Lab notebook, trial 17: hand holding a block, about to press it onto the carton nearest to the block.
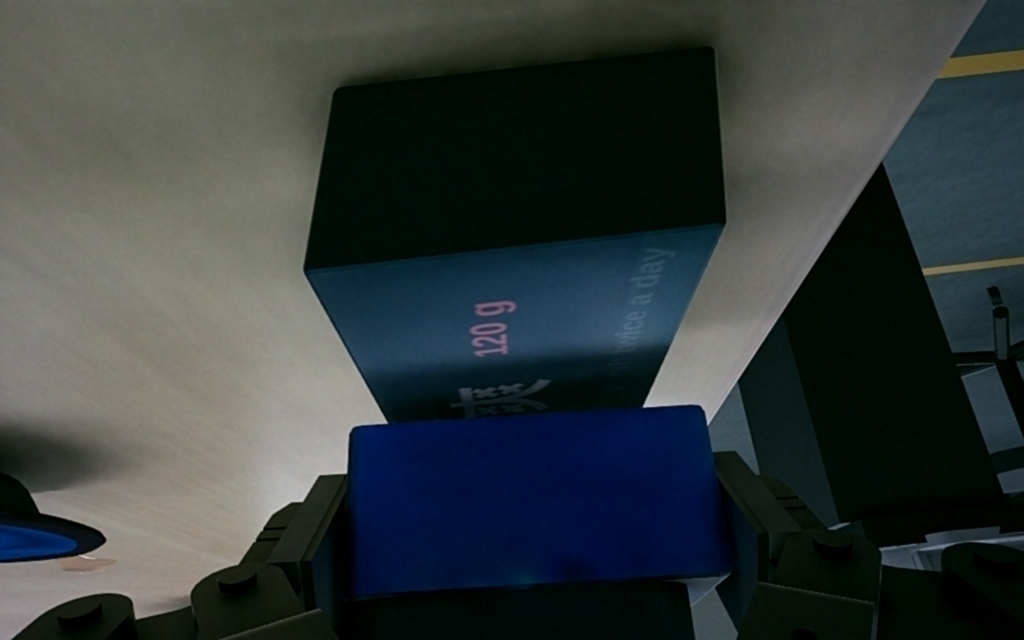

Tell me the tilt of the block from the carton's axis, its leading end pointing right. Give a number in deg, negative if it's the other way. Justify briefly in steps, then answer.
Leading end at x=525, y=466
30 mm back along its center line: x=534, y=615
If it were straight, that would be at x=543, y=616
The difference has a component of 8.1 px left
At about 5.11 px/mm, that's 8.1 / 5.11 = 1.6 mm
Its back end leans asin(1.6 / 30) = 3° that way, so its leading end points right
Answer: 3

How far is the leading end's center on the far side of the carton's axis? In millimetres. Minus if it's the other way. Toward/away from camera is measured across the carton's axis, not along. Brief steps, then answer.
Leading end at x=525, y=466, carton at x=520, y=431
Gap along the axis ≈ 7.6 mm
Pushed straight on, it lands at x=521, y=432
Its miss has a component of 0.4 px away from the camera
Scale that way ≈ 1.28 px/mm
Offset = 0.4 / 1.28 = 0.3 mm
Answer: 0.3

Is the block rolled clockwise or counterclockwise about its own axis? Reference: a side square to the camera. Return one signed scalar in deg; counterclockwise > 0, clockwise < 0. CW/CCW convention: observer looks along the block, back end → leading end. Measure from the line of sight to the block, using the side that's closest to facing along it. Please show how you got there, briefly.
Across its leading end, its midline runs from x=373, y=476 to x=677, y=456
Square to the camera, that would run from x=373, y=476 to x=677, y=456
So it's rolled about 0°
Answer: 0

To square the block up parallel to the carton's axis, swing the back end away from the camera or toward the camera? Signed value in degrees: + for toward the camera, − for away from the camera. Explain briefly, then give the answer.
If it were straight, the block would be seen about 77° from end-on
It's seen about 72° from end-on
Its back end leans 77 - 72 = 5° toward the camera, so its leading end points away from the camera
Answer: -5

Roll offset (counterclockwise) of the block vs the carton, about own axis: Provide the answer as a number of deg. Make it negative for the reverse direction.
1

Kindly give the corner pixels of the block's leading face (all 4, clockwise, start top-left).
x=339, y=423, x=704, y=399, x=658, y=497, x=397, y=514

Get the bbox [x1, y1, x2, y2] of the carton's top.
[296, 223, 732, 514]

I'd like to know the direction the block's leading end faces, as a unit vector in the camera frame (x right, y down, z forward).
[-0.05, -0.88, 0.47]

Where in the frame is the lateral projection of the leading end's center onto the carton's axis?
x=524, y=466

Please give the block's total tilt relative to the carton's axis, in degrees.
5°
